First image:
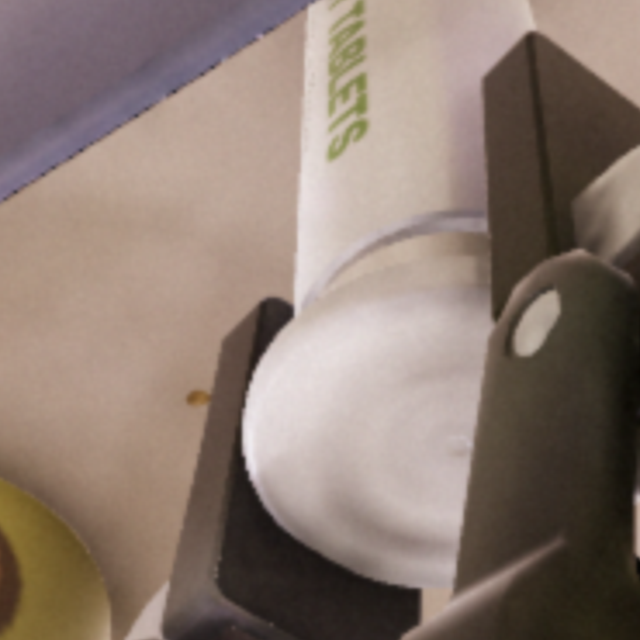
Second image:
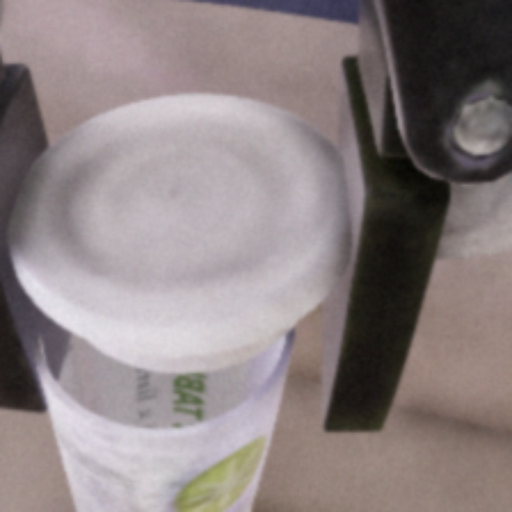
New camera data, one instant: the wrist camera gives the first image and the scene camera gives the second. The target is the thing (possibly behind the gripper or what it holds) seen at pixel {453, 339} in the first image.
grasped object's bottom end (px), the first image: [457, 355]
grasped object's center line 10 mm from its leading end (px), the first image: [457, 438]
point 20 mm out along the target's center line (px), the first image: [471, 500]
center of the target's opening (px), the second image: [162, 319]
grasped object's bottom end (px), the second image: [188, 268]
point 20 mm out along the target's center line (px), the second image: [157, 190]
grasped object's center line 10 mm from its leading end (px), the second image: [181, 198]
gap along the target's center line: 6 mm
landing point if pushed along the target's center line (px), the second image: [187, 304]
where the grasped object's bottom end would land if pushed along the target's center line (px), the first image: [452, 310]
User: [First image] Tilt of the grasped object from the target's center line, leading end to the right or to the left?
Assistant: right
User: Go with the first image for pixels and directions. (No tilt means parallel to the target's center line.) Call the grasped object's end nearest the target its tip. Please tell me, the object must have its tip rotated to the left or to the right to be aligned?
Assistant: To the left.
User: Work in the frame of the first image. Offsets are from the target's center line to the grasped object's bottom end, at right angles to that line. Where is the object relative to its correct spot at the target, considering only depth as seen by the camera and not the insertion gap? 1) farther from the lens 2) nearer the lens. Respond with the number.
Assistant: 2
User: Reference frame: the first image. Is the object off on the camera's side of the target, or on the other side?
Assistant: the camera's side
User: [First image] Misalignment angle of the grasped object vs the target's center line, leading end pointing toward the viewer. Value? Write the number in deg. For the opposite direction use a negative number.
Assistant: 1
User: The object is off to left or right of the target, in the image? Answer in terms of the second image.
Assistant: Right
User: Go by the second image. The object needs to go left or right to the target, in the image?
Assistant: Left
